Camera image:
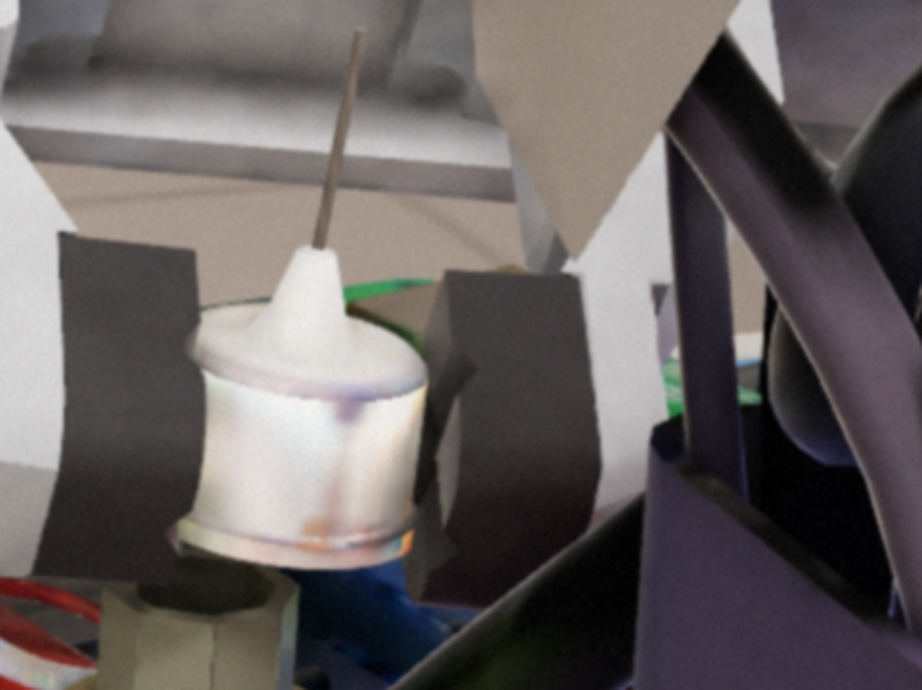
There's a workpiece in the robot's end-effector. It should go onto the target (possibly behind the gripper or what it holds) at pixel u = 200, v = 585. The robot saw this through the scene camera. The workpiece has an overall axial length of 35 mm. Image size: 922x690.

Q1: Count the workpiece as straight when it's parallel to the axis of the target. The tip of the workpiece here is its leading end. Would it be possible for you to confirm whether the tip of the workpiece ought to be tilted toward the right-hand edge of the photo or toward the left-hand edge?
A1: It ought to be tilted toward the right-hand edge.
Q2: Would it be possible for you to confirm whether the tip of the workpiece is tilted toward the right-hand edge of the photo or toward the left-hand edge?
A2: It is tilted toward the left-hand edge.
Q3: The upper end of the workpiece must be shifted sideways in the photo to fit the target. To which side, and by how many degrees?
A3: Left, 5.1°
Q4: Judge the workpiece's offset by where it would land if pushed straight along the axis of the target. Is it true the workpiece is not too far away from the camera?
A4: Yes
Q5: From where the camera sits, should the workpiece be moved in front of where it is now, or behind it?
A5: behind
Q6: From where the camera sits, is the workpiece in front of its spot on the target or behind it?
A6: in front
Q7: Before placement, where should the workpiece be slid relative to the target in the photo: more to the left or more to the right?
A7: It should be slid more to the left.
